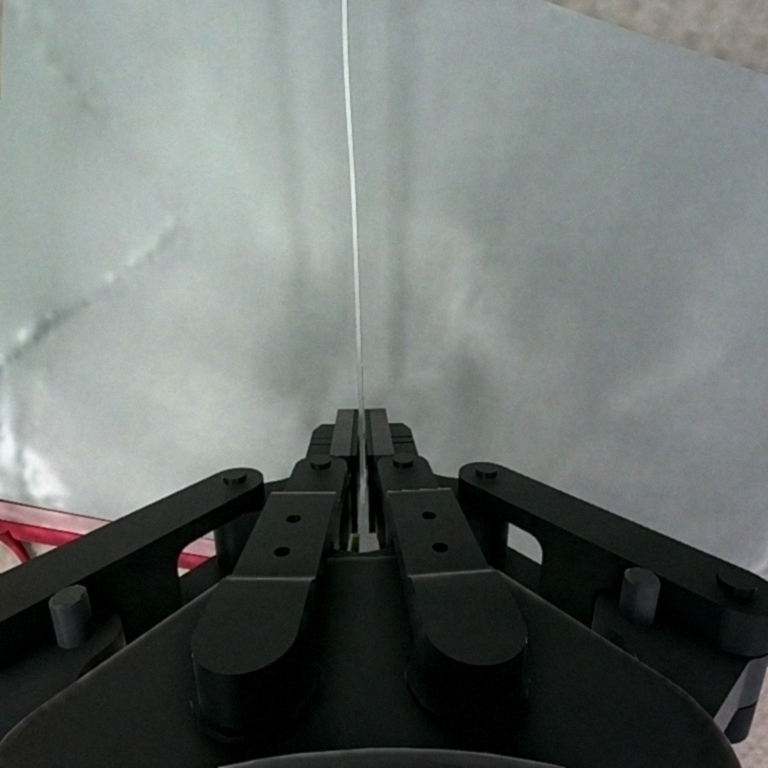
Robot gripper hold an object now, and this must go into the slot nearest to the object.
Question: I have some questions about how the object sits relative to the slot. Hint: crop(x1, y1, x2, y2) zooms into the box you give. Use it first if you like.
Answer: crop(240, 350, 500, 610)
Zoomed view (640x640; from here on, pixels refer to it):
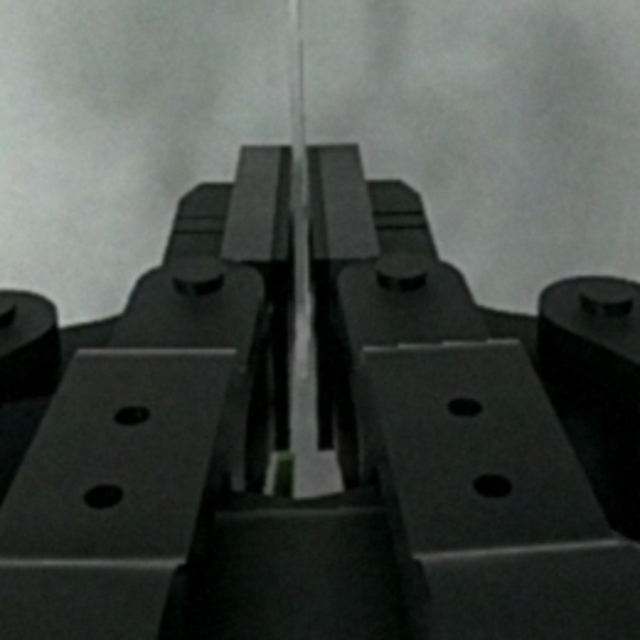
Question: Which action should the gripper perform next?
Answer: Shift the object 3 mm left. Then guide it straight in.
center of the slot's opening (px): [282, 490]
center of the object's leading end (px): [303, 372]
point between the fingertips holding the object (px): [301, 236]
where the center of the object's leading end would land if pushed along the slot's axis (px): [303, 488]
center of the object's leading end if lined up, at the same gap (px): [281, 374]
